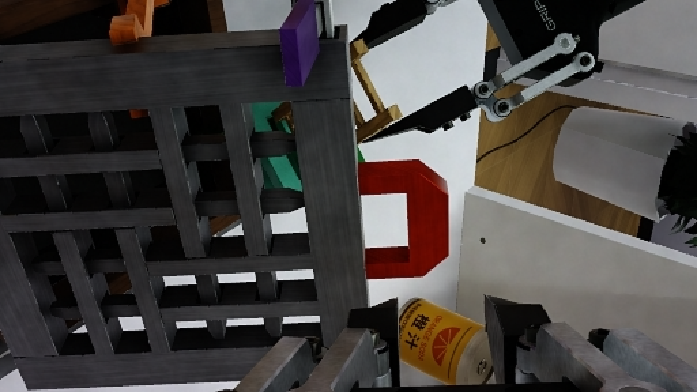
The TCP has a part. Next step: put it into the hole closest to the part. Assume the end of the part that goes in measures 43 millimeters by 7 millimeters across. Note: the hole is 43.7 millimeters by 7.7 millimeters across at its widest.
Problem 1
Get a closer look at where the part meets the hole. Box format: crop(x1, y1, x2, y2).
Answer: crop(190, 70, 420, 300)
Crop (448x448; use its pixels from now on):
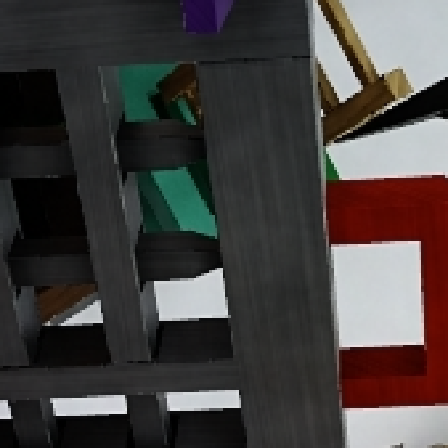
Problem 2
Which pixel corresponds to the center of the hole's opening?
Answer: (189, 149)
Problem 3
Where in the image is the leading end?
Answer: (197, 144)
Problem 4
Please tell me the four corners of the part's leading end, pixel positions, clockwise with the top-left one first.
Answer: (155, 84), (173, 77), (239, 204), (221, 212)
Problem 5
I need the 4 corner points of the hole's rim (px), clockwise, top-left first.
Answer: (145, 93), (166, 84), (231, 205), (211, 215)
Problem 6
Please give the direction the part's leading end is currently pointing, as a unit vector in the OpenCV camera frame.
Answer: [-0.53, 0.29, 0.80]
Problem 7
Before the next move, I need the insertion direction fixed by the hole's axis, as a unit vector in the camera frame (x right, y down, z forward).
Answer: [-0.35, 0.18, 0.92]
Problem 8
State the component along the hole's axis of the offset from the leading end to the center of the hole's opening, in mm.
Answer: 25.4 mm
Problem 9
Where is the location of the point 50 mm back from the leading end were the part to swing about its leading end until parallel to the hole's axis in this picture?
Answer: (249, 98)
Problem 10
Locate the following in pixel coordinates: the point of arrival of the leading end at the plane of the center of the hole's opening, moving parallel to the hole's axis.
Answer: (175, 164)
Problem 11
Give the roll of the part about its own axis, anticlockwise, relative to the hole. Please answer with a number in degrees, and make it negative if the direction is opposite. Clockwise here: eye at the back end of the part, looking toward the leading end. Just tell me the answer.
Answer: -1
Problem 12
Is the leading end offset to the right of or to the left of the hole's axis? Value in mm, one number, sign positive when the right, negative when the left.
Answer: -4.5
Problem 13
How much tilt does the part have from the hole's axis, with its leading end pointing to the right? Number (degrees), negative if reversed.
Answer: -11
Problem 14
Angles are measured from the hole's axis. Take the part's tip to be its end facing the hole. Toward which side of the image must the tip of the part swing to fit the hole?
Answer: Right
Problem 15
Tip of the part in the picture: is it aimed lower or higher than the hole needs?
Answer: lower
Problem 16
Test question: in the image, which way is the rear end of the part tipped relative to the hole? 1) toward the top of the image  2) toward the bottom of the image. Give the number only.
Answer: 1
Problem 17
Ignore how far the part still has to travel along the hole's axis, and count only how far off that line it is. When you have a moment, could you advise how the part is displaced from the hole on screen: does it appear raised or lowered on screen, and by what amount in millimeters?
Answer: Lowered, 5.3 mm
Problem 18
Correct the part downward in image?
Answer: No
